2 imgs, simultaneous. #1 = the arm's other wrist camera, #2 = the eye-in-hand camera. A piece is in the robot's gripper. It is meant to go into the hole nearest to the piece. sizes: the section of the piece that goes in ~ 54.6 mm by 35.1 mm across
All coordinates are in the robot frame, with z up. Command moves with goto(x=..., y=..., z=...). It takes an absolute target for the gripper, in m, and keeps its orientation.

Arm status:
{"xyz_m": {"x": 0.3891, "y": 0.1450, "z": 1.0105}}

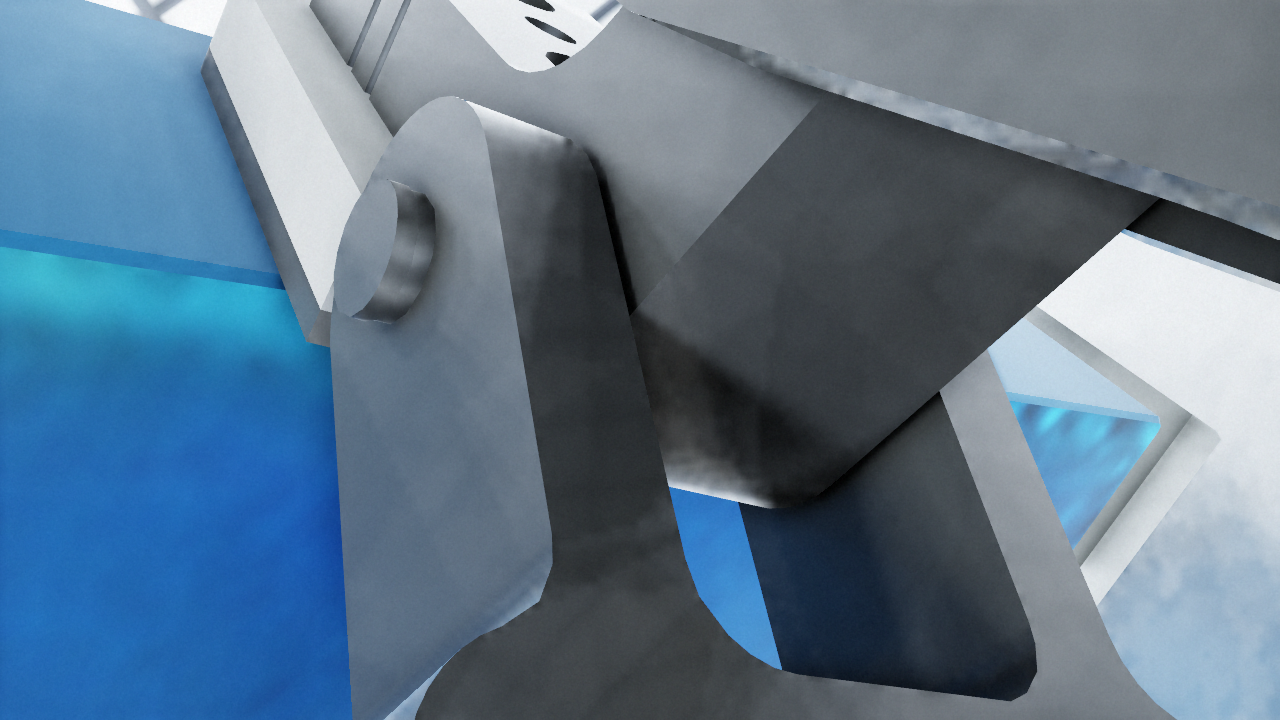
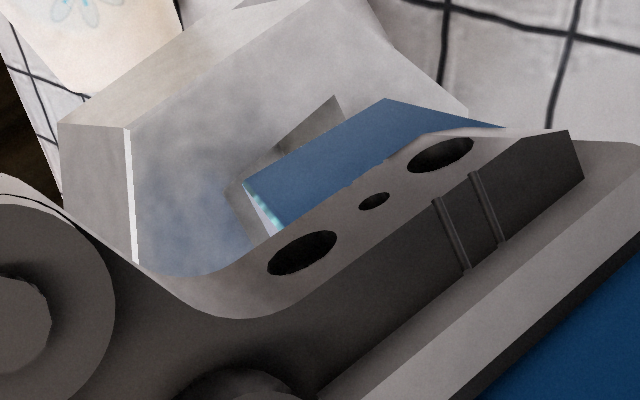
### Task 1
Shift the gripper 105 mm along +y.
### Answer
goto(x=0.3891, y=0.2500, z=1.0105)
